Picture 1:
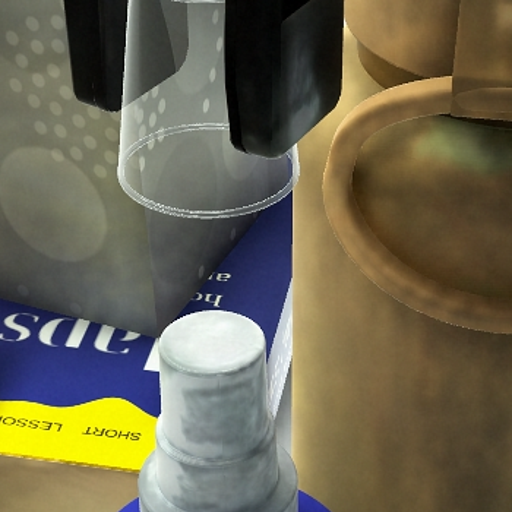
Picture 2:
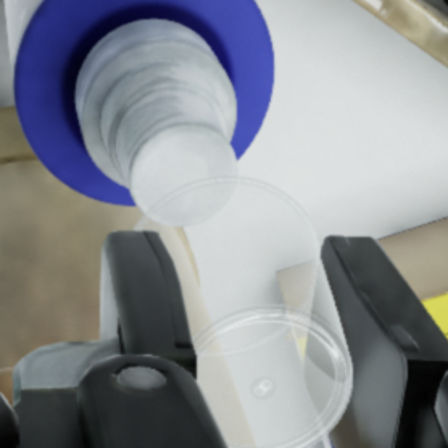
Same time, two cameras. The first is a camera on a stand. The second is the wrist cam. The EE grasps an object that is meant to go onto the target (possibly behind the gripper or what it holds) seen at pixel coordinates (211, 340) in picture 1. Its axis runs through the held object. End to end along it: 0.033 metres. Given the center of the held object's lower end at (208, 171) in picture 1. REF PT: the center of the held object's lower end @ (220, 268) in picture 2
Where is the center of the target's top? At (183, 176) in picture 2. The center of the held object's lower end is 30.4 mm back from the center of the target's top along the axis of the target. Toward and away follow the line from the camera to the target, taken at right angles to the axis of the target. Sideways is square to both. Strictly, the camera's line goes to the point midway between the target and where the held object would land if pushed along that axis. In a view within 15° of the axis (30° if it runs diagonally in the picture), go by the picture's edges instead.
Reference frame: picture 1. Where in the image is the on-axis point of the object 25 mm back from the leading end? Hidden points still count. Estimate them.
(206, 17)
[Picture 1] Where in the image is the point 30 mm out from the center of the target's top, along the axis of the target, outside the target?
(205, 181)
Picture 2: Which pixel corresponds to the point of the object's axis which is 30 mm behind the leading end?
(258, 375)
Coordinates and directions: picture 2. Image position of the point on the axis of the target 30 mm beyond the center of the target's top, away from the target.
(214, 251)
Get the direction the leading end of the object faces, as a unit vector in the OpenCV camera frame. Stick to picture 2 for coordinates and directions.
[0.00, -0.48, 0.88]
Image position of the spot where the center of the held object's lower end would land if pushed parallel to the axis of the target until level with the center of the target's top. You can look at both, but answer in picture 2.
(188, 190)
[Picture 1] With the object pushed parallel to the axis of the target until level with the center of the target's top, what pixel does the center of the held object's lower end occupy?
(214, 331)
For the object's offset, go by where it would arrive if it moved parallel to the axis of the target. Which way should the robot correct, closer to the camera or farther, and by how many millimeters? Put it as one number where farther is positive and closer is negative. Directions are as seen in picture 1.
-2 mm
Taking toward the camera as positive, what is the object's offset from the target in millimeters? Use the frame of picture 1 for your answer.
-2 mm
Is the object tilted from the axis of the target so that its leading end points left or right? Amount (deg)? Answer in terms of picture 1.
Left, 1°
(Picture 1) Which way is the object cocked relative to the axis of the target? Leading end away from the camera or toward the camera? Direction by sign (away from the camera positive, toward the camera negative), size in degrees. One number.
0
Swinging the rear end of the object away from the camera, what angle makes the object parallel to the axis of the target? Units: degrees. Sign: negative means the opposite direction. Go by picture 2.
-1
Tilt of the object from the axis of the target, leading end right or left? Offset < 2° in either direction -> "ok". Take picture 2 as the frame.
ok
